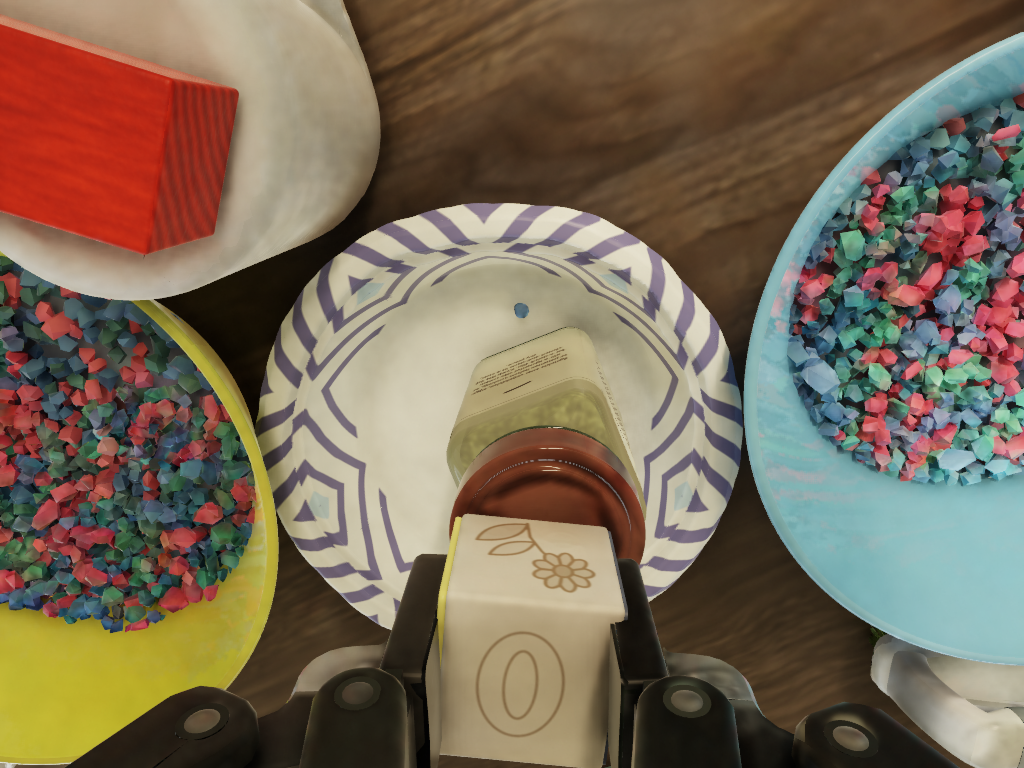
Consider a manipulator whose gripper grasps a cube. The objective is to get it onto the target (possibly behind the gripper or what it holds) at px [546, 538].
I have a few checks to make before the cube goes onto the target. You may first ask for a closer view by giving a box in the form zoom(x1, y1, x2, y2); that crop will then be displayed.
zoom(330, 388, 710, 768)
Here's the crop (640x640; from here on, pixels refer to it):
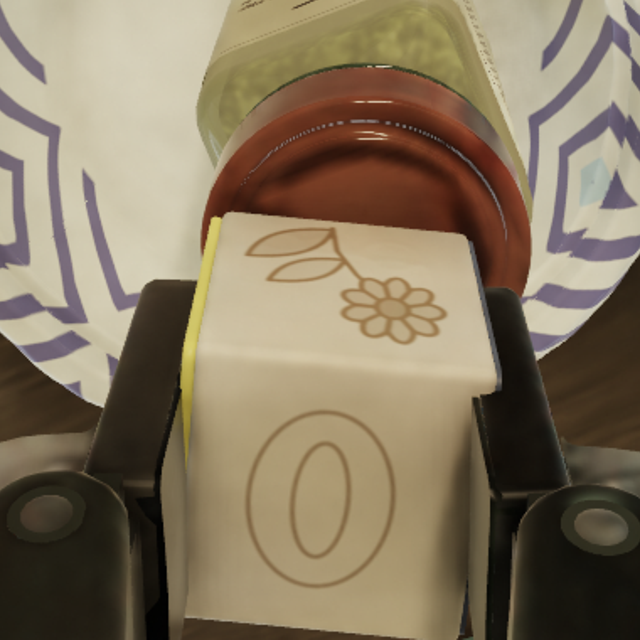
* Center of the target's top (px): (365, 253)
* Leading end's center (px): (329, 337)
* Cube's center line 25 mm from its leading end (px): (327, 469)
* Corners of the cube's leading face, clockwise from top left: (212, 207), (471, 231), (440, 461), (194, 437)
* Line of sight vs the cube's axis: 30°
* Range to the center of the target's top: 17.5 cm
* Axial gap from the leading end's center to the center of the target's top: 20.6 mm
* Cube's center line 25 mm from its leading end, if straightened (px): (324, 477)
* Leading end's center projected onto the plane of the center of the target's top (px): (332, 251)
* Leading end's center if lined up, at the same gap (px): (366, 339)
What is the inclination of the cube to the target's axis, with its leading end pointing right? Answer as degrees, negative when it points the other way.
-1
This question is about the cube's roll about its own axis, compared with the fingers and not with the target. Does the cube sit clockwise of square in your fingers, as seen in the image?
Yes
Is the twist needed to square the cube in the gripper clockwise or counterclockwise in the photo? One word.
counterclockwise
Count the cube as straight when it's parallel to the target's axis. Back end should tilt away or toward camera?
away
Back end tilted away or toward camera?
toward
